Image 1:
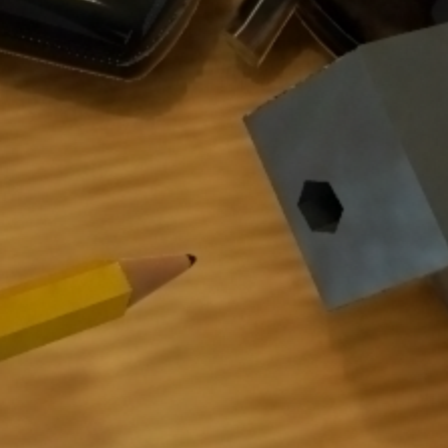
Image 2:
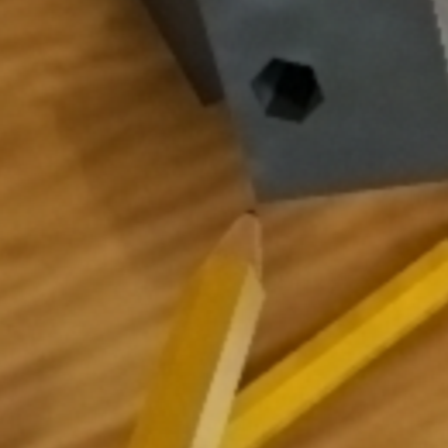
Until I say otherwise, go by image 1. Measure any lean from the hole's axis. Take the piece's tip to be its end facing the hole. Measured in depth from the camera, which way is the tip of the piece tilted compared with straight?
Away from the camera

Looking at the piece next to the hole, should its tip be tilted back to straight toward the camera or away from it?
Its tip should be tilted back toward the camera.

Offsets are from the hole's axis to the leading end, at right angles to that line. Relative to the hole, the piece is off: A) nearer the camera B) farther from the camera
A
